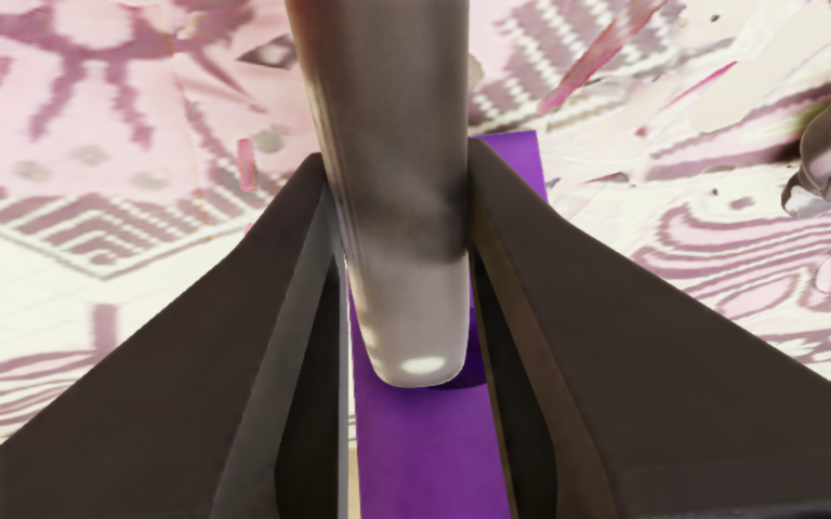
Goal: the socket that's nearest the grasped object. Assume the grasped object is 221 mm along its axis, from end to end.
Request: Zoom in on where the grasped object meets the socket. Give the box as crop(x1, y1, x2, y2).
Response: crop(260, 190, 570, 500)
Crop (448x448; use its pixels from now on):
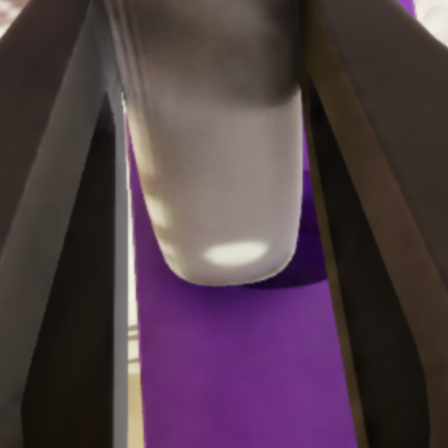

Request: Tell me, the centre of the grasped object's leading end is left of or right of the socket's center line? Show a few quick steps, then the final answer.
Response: Leading end at (228, 234), socket at (278, 228)
Gap along the axis ≈ 3.2 mm
Pushed straight in, it lands at (229, 241)
Its miss has a component of 49.7 px left
Scale that way ≈ 7.17 px/mm
Offset = 49.7 / 7.17 = 6.9 mm
=> Left

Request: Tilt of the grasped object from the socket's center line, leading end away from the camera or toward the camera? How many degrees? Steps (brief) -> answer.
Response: If it were straight, the grasped object would be seen about 20° from end-on
It's seen about 21° from end-on
Its tail end leans 21 - 20 = 1° away from the camera, so its leading end points toward the camera
=> Toward, 1 degree

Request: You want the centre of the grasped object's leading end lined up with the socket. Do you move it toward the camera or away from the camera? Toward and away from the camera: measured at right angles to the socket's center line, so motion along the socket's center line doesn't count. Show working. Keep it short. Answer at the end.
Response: Leading end at (228, 234), socket at (278, 228)
Gap along the axis ≈ 3.2 mm
Pushed straight in, it lands at (229, 241)
Its miss has a component of 10.2 px toward the camera
Scale that way ≈ 6.8 px/mm
Offset = 10.2 / 6.8 = 1.5 mm
=> Away

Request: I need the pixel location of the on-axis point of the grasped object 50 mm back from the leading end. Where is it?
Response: (208, 58)

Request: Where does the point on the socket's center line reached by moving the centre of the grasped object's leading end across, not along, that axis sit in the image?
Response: (278, 219)

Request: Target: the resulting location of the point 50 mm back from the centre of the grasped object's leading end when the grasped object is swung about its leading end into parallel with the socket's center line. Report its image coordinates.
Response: (207, 65)
